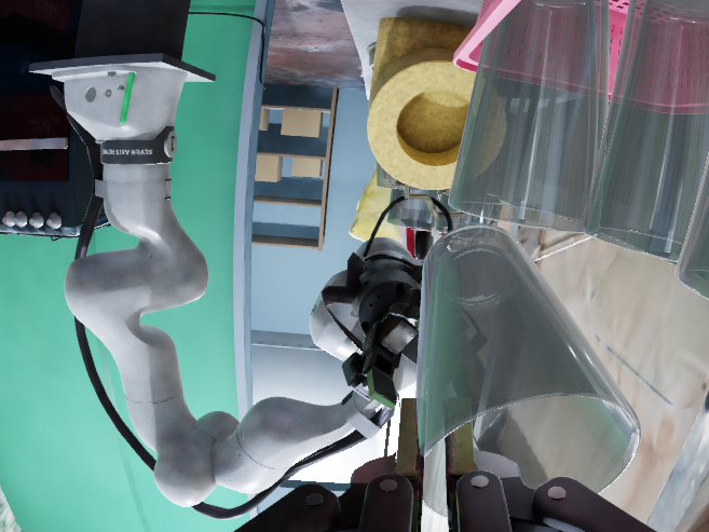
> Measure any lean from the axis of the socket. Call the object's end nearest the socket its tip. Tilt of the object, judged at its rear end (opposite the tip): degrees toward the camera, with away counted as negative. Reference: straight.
7°
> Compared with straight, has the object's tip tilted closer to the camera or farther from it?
Farther from the camera.
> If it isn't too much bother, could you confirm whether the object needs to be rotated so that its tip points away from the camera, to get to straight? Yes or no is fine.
No
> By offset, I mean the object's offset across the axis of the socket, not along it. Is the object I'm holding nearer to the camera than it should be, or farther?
It's farther than it should be.
